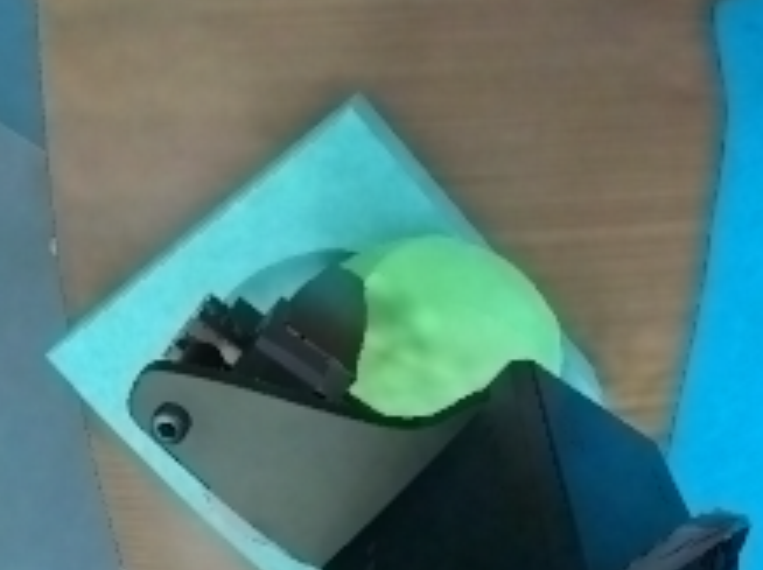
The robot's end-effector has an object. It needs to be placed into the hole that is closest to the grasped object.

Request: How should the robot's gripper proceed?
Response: Move the object 20.3 mm left and 9.3 mm away from the camera. Then guide it straight in.

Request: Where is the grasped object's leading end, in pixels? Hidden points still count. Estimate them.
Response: (423, 363)

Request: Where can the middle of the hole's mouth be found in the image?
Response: (335, 379)

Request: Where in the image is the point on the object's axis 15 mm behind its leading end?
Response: (423, 392)

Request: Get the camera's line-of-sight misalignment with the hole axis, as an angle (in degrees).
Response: 29.5 deg

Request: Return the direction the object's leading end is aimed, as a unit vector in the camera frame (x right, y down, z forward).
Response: [0.02, -0.10, 0.99]

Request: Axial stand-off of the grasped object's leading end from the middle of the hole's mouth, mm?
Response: 2.7 mm

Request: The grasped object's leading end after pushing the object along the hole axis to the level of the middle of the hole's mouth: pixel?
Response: (423, 358)
